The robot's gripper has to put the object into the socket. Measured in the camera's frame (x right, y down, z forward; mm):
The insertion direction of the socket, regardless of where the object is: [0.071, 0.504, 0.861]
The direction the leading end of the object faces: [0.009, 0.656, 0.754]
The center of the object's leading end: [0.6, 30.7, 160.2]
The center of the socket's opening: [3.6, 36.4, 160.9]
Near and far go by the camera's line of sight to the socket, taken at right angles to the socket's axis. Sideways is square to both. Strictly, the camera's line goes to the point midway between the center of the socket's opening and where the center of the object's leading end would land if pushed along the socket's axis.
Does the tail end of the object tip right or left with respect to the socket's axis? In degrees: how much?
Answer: 5° right
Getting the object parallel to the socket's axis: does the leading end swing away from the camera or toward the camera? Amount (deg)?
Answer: 10° away
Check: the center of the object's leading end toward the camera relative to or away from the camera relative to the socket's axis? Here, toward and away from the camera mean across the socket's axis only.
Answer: Away
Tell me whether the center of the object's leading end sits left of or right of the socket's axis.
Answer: Left
